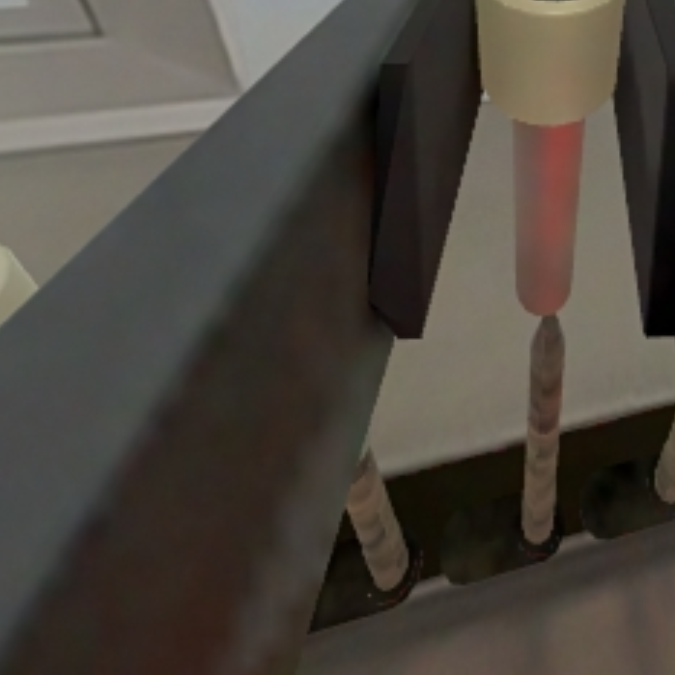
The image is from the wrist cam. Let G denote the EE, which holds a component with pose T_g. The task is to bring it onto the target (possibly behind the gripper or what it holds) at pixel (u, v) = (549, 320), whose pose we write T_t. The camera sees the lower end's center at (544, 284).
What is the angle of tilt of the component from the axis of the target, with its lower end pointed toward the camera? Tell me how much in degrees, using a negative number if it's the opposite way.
-1.5
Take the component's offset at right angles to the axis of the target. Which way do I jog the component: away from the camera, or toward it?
away
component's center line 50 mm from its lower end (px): (548, 134)
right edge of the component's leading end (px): (572, 284)
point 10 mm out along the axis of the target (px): (551, 298)
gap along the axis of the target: 22.3 mm
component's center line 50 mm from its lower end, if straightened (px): (551, 127)
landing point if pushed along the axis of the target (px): (541, 335)
